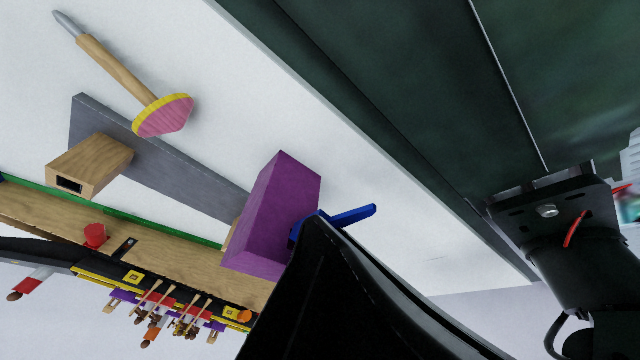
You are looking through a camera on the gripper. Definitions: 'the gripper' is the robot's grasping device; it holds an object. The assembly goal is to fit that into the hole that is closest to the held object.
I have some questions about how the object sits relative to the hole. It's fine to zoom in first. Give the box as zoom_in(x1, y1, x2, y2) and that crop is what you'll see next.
zoom_in(270, 190, 390, 310)
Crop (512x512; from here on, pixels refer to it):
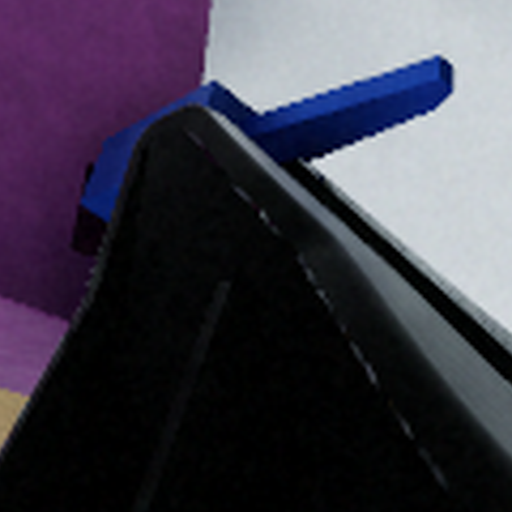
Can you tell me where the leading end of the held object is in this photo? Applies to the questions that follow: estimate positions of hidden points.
[126, 194]
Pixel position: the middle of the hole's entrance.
[121, 222]
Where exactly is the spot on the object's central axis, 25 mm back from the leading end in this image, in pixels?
[232, 143]
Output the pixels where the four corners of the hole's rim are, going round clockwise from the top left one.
[87, 162], [167, 198], [155, 283], [69, 249]
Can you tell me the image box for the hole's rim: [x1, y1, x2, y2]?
[69, 162, 167, 283]
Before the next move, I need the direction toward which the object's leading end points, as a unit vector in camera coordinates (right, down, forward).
[-0.65, 0.46, 0.61]
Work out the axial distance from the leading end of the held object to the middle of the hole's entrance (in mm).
3.9
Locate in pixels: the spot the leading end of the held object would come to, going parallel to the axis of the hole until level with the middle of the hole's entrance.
[112, 201]
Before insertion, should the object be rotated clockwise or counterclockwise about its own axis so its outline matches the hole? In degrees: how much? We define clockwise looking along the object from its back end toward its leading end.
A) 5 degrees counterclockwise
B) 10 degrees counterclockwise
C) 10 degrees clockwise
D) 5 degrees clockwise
B
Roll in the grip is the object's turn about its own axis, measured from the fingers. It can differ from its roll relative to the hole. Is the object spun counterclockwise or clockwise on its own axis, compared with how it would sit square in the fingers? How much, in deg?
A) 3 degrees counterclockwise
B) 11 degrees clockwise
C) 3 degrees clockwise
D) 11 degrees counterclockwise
B
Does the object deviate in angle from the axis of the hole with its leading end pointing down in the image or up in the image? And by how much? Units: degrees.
1 degree up
